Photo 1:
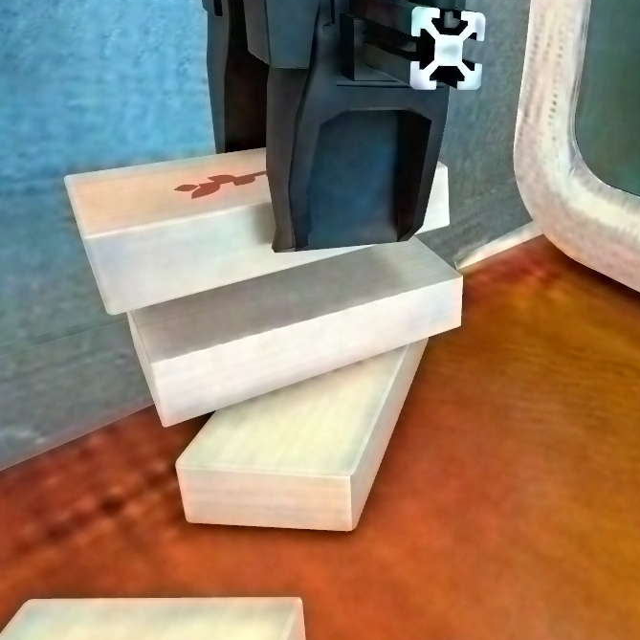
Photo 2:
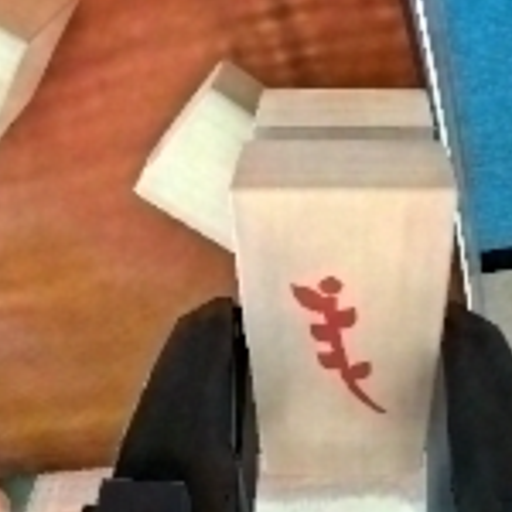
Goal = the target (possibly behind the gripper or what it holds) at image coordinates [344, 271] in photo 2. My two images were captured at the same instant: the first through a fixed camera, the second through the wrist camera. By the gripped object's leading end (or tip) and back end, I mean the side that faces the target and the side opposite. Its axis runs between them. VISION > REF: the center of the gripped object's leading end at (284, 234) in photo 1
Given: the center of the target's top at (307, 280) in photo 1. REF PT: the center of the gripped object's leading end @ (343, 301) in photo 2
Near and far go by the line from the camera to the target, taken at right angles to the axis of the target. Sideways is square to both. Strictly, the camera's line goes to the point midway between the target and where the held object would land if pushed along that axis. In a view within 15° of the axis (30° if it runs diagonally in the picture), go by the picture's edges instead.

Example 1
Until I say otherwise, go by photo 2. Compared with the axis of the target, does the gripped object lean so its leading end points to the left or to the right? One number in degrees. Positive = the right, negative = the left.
-1
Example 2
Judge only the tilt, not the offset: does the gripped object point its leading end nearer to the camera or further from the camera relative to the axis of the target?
Further
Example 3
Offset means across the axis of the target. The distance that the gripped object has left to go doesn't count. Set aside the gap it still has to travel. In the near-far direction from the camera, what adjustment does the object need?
Move it farther from the camera.
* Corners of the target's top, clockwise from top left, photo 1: (118, 284), (407, 228), (465, 277), (147, 364)
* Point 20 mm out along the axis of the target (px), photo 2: (341, 351)
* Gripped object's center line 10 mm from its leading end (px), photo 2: (343, 341)
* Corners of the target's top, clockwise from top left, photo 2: (249, 127), (438, 128), (412, 377), (276, 375)
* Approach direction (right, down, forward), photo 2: [0.04, -0.72, 0.69]
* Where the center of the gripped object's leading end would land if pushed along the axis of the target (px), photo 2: (344, 255)
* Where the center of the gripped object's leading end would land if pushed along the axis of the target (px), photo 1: (287, 284)
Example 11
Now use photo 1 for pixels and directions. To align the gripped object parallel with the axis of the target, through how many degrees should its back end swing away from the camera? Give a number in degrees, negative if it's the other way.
0
